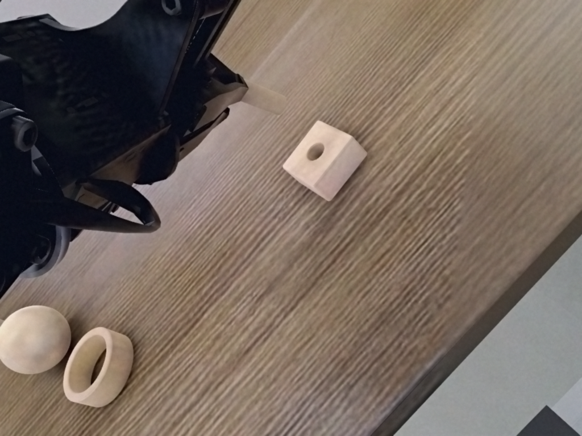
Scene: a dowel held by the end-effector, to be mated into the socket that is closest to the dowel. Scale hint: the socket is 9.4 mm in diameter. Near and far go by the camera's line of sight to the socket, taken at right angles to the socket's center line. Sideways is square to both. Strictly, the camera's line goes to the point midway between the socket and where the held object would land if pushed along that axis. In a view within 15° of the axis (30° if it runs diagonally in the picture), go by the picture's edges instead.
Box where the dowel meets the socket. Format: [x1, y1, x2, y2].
[250, 30, 380, 160]
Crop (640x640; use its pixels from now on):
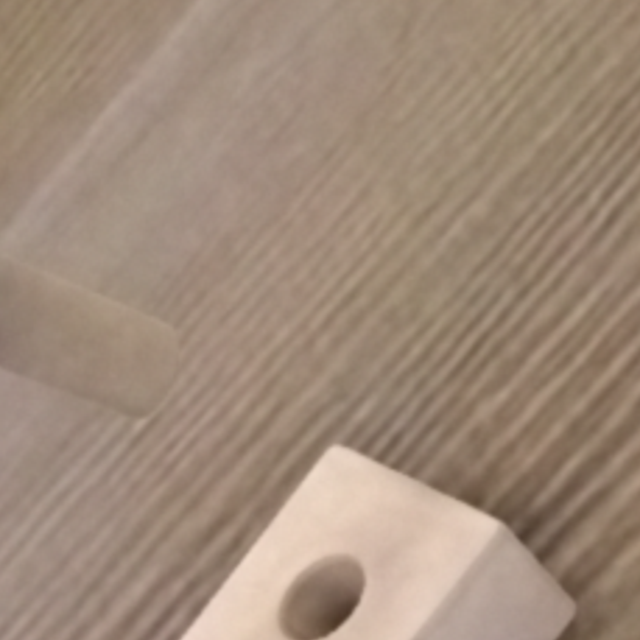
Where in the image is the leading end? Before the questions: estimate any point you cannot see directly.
(151, 372)
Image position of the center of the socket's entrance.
(319, 596)
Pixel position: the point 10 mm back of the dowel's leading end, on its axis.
(57, 334)
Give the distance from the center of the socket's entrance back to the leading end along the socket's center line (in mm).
32.0
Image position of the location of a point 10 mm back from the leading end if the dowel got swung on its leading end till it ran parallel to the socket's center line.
(81, 302)
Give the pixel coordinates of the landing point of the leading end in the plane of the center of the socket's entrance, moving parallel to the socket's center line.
(347, 570)
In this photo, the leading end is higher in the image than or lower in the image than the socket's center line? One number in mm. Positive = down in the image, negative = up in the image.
-3.7
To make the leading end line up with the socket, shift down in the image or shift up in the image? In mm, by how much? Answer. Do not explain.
3.7 mm down
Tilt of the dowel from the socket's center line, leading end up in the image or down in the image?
Up
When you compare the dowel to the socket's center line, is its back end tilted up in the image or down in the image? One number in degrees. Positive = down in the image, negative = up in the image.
20
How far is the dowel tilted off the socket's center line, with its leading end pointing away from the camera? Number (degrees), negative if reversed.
-2
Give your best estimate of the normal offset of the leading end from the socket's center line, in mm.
3.7
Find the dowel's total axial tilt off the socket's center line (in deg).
20
